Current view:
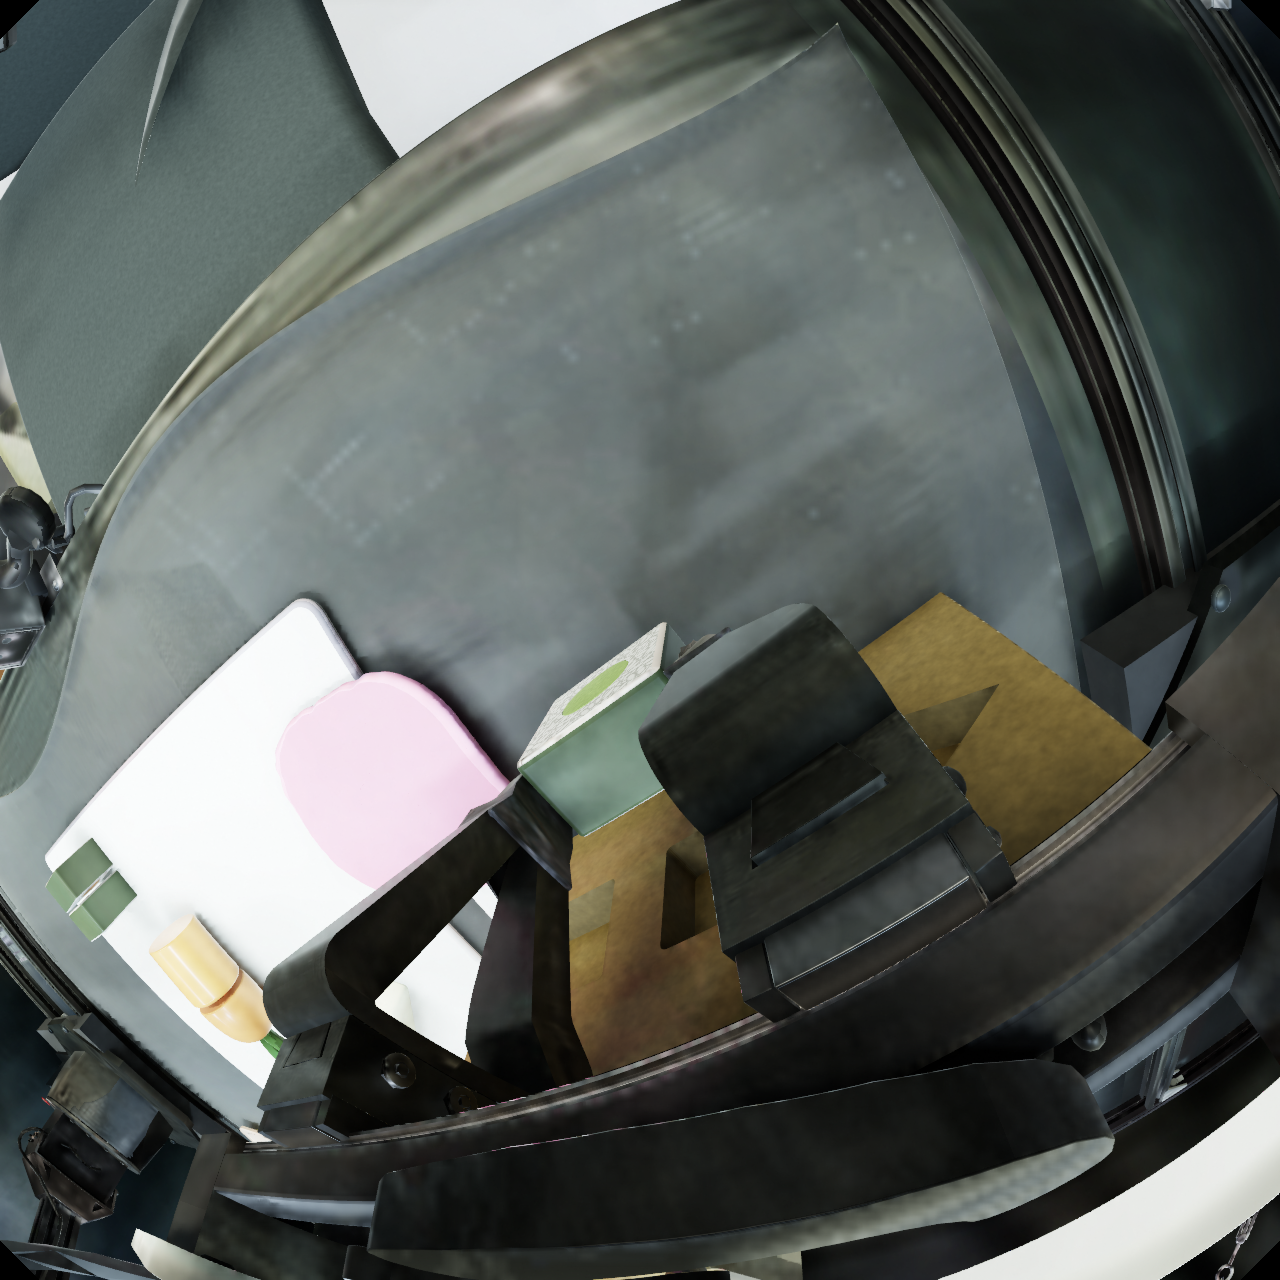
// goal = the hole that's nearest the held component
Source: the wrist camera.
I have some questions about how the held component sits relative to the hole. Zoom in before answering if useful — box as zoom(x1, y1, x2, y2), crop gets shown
zoom(440, 600, 900, 1060)
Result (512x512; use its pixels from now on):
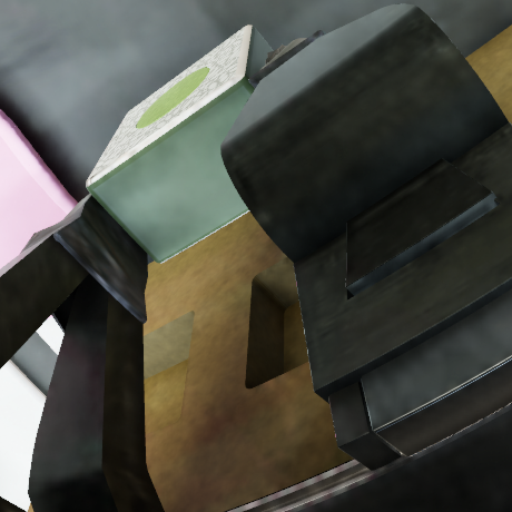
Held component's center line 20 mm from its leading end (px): [176, 102]
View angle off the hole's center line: 56 degrees
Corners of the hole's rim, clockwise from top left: [250, 277], [383, 197], [412, 306], [244, 391]
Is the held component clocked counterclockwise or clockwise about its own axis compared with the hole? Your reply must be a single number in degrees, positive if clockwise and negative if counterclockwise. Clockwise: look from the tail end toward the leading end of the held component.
0
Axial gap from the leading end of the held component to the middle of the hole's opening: 30 mm
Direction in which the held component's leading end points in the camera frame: [0.61, 0.75, 0.23]
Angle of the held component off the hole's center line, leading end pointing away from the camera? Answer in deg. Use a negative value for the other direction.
1
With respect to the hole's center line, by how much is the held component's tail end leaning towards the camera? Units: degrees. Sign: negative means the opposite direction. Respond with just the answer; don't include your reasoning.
1
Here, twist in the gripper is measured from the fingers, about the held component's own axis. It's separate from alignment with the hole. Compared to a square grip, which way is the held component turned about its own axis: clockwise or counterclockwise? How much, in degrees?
Clockwise, 1 degree
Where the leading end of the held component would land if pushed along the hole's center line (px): [321, 264]
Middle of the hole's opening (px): [319, 291]
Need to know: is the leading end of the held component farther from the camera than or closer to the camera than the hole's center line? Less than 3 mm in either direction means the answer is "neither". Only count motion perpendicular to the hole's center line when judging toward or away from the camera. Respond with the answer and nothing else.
Farther
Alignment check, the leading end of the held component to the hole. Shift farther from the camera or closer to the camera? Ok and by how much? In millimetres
Closer, 8 mm
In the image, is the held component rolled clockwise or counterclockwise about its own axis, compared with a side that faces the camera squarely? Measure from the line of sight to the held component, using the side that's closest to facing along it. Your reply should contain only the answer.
Clockwise
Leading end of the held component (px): [237, 172]
